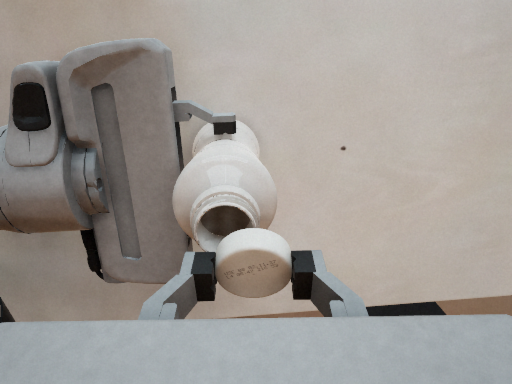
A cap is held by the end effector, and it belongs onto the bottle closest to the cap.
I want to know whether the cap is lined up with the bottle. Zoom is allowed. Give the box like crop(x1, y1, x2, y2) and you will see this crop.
crop(110, 130, 330, 350)
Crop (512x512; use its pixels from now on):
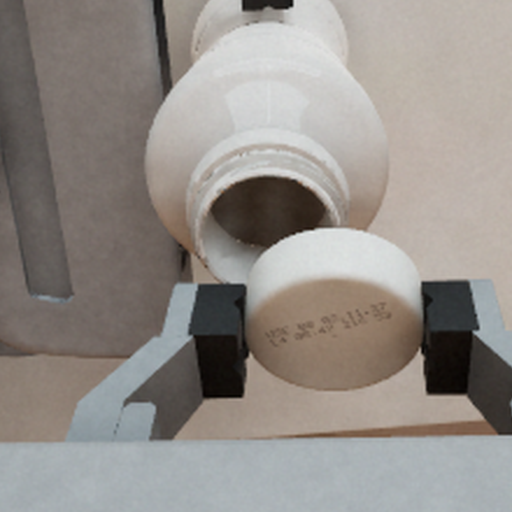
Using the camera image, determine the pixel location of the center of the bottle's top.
(268, 237)
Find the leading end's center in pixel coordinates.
(334, 292)
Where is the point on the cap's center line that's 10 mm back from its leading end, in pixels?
(334, 326)
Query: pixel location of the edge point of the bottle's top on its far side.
(273, 300)
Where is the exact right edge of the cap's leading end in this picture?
(421, 290)
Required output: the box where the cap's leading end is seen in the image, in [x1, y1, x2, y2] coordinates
[246, 226, 420, 349]
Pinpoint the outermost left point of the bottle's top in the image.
(194, 242)
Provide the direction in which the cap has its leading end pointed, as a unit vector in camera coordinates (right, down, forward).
[-0.01, -0.59, 0.81]
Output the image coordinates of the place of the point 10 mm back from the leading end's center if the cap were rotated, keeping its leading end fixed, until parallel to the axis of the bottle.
(337, 317)
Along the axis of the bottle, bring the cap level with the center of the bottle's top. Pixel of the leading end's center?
(331, 269)
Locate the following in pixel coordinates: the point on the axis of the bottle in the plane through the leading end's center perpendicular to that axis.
(267, 259)
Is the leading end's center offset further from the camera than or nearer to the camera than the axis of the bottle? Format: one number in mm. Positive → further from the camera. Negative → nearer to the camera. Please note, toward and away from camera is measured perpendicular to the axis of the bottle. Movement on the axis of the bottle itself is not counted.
9.5
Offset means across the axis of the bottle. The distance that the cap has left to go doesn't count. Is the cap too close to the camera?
No.
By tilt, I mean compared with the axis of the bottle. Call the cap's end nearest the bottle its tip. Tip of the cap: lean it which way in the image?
Left
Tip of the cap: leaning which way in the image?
Right
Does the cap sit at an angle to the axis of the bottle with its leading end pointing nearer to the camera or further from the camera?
Nearer
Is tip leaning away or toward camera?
toward
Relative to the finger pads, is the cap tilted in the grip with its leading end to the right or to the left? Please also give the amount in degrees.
Right, 0.1 degrees
